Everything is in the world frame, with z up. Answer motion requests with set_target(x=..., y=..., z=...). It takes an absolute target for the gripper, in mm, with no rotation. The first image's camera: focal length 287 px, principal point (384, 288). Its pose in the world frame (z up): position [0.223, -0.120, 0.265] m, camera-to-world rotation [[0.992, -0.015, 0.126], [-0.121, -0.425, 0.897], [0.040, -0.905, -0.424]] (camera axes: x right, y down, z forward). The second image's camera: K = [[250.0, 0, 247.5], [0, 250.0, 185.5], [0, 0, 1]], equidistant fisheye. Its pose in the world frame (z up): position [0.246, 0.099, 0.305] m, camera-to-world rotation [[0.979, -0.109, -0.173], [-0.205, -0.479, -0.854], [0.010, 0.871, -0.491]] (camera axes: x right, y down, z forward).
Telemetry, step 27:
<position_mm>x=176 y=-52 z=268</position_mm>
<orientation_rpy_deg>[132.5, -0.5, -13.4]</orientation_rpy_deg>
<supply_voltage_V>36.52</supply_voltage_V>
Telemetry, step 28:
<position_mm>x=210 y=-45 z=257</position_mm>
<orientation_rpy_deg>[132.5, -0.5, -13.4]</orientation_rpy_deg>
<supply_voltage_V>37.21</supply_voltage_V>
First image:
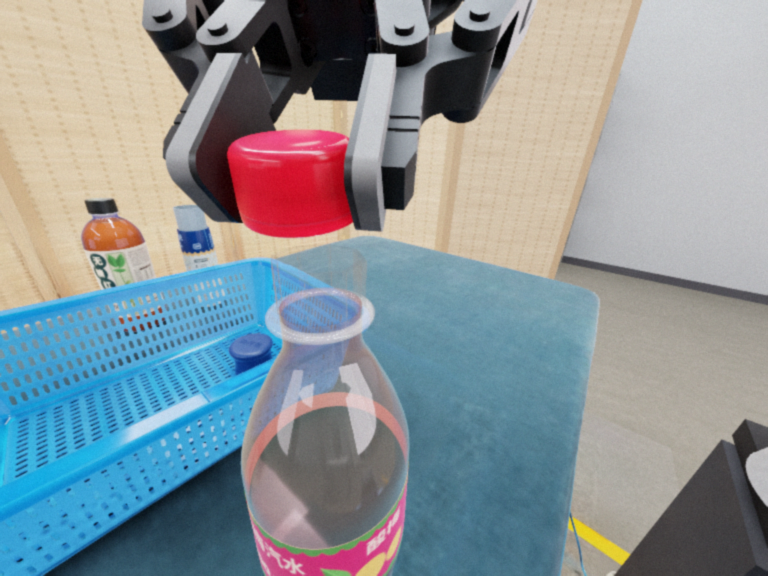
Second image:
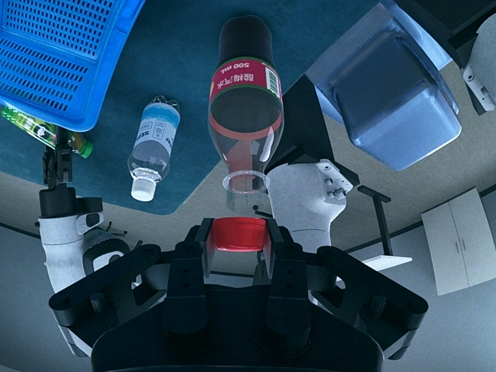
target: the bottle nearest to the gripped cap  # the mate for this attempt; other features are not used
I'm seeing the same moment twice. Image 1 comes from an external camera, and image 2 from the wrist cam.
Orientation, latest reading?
[132.5, -0.5, -13.4]
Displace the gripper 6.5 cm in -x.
set_target(x=145, y=-45, z=257)
